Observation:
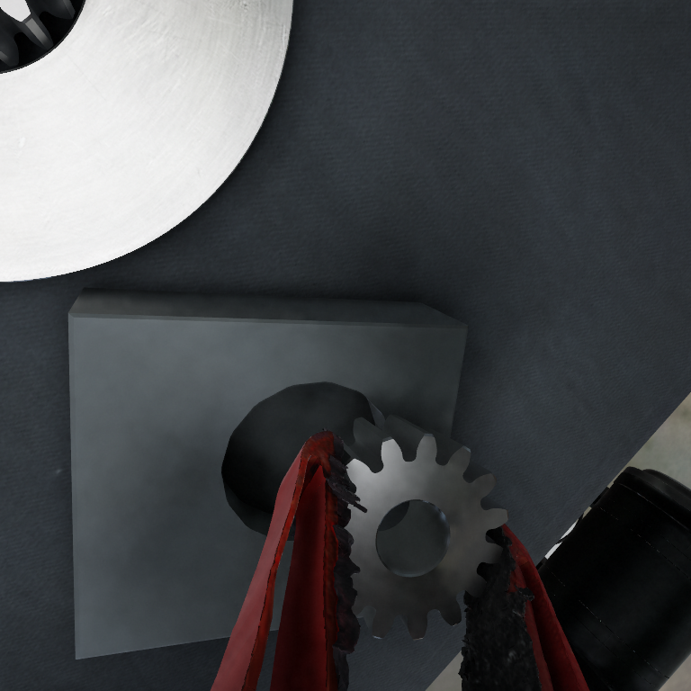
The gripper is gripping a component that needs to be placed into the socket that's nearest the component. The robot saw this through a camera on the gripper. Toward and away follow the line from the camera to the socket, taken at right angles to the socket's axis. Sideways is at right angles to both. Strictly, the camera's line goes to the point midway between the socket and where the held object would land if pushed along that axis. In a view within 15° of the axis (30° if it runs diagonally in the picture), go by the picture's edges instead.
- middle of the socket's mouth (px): x=310, y=464
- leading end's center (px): x=380, y=500
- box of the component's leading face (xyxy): [293, 414, 460, 584]
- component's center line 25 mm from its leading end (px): x=412, y=537
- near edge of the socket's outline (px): x=267, y=396
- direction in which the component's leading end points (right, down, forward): [-0.21, -0.04, 0.98]
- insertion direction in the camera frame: [-0.31, -0.28, 0.91]
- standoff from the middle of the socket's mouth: 10 mm
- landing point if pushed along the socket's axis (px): x=365, y=479
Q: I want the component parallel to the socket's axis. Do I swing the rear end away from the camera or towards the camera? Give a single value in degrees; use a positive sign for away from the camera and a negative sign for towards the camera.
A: 15.2
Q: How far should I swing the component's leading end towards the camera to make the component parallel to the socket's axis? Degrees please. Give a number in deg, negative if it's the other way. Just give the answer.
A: 15.2
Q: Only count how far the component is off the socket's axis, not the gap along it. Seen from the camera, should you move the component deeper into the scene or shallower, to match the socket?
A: Shallower
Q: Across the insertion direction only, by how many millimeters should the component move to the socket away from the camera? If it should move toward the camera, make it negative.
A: -13 mm
